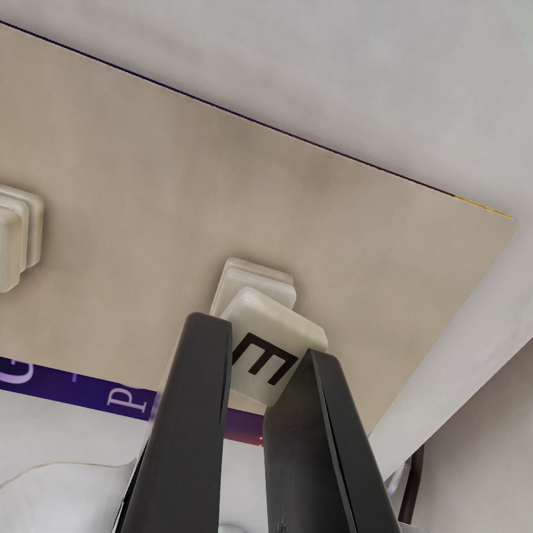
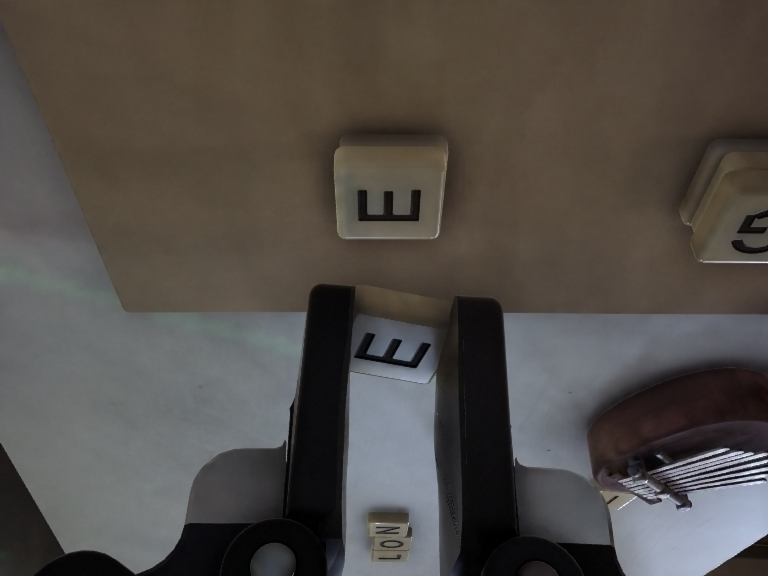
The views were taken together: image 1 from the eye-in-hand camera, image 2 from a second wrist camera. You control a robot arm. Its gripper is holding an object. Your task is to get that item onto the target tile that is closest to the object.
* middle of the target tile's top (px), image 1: (251, 315)
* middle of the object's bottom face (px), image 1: (258, 342)
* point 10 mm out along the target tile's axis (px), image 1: (251, 339)
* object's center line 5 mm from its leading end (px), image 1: (259, 359)
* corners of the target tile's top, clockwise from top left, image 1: (226, 274), (299, 295), (273, 352), (206, 335)
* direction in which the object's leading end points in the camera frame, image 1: [-0.06, -0.43, 0.90]
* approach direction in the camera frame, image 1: [-0.03, -0.43, 0.90]
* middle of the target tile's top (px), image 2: (389, 205)
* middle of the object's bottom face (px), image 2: (394, 325)
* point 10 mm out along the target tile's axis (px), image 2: (389, 248)
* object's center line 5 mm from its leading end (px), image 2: (394, 350)
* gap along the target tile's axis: 20.7 mm
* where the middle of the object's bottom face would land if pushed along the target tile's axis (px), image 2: (393, 235)
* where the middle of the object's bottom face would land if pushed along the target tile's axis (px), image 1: (258, 290)

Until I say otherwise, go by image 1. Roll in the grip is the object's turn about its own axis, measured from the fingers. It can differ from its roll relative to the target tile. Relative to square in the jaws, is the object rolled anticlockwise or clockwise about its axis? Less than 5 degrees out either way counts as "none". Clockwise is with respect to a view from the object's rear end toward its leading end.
clockwise

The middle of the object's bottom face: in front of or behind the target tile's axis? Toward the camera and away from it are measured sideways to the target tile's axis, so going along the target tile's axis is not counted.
in front

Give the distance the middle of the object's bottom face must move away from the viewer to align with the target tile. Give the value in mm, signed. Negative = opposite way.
+7.7

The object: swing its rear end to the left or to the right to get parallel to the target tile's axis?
left

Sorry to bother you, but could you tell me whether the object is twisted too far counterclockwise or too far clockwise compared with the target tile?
Clockwise
